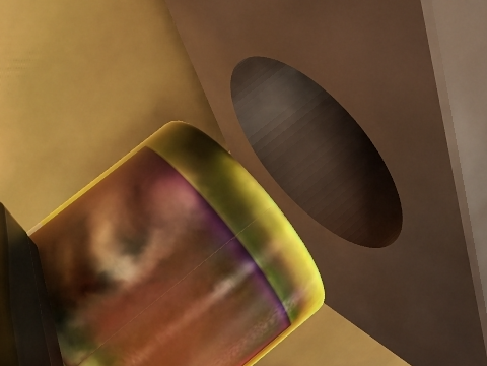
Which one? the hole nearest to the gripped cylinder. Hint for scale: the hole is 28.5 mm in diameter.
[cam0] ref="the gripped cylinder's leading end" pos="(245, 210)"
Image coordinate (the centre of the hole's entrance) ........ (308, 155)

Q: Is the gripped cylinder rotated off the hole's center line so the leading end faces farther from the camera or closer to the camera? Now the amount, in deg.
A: 5° closer

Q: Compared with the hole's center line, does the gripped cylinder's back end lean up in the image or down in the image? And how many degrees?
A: 0°

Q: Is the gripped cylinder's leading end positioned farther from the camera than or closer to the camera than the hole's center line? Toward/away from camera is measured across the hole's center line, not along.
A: closer

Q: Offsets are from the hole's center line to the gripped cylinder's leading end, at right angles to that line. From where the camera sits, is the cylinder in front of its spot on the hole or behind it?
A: in front

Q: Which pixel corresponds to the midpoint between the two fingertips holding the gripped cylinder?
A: (12, 343)

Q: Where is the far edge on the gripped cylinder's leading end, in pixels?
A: (227, 224)

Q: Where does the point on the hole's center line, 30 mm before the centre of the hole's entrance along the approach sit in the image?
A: (116, 309)

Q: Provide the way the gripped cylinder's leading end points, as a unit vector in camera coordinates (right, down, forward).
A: [0.78, -0.61, 0.11]

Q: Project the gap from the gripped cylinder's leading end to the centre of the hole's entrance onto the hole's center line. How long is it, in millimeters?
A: 11.8 mm

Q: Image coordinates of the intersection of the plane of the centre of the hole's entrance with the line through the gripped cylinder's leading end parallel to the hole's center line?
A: (320, 150)
